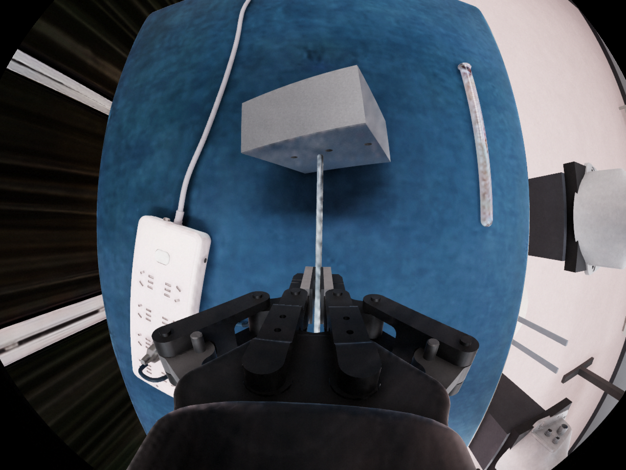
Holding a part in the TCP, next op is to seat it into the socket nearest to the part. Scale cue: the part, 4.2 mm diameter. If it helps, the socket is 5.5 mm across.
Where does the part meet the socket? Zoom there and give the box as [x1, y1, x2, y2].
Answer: [270, 110, 370, 210]
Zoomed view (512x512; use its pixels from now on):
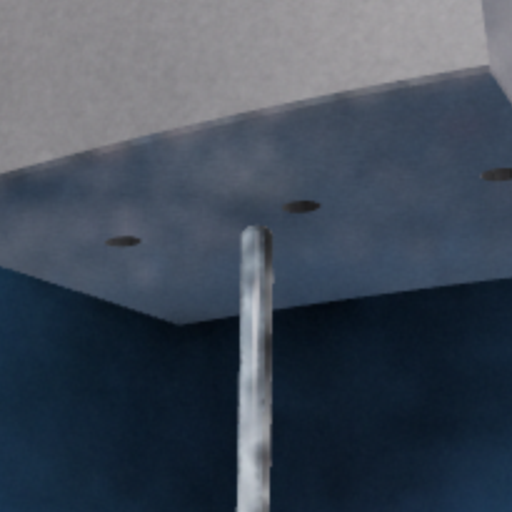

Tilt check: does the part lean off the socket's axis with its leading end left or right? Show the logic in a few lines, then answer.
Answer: Leading end at (257, 228)
30 mm back along its center line: (254, 443)
If it were straight, that would be at (271, 445)
The difference has a component of 16.6 px left
At about 7.56 px/mm, that's 16.6 / 7.56 = 2.2 mm
Its tail end leans asin(2.2 / 30) = 4° that way, so its leading end points right
Final answer: right

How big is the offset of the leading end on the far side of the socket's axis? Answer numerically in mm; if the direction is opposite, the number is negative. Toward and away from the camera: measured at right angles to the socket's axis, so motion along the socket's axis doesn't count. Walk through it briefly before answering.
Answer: Leading end at (257, 228), socket at (301, 206)
Gap along the axis ≈ 3.8 mm
Pushed straight in, it lands at (255, 202)
Its miss has a component of 7.6 px towards the camera
Scale that way ≈ 2.15 px/mm
Offset = 7.6 / 2.15 = 3.5 mm
Final answer: -3.5

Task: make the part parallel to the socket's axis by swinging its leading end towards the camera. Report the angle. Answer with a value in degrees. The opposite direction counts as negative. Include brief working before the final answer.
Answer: If it were straight, the part would be seen about 74° from end-on
It's seen about 70° from end-on
Its tail end leans 74 - 70 = 4° towards the camera, so its leading end points away from the camera
Final answer: +4
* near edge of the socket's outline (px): (300, 200)
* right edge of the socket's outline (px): (321, 205)
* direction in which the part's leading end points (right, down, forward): [0.02, -1.00, 0.01]
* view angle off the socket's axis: 73 degrees
